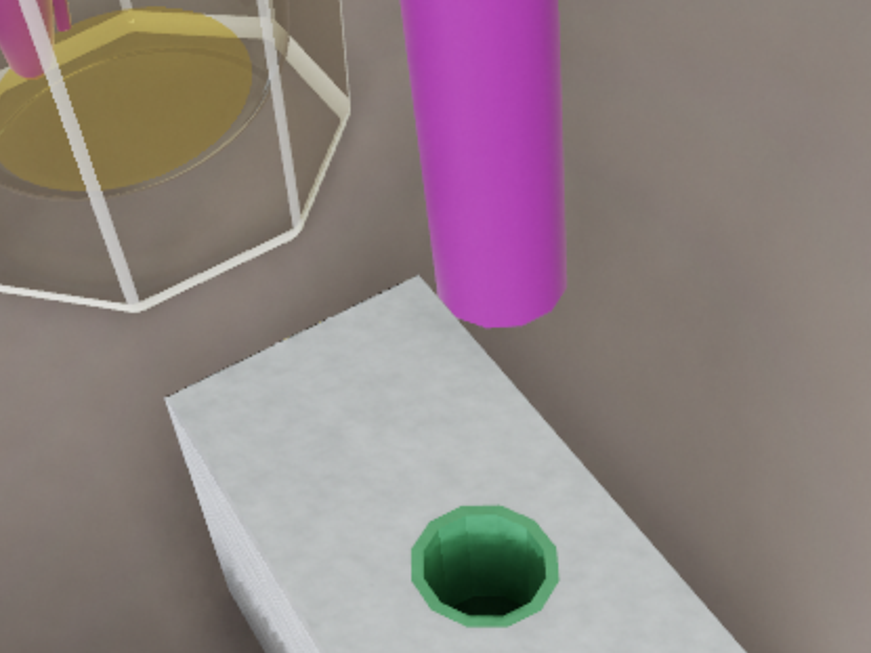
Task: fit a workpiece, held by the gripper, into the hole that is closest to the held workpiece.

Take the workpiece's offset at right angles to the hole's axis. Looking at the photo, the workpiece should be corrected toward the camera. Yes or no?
Yes
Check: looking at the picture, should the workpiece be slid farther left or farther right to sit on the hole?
Farther left
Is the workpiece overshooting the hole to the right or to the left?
right
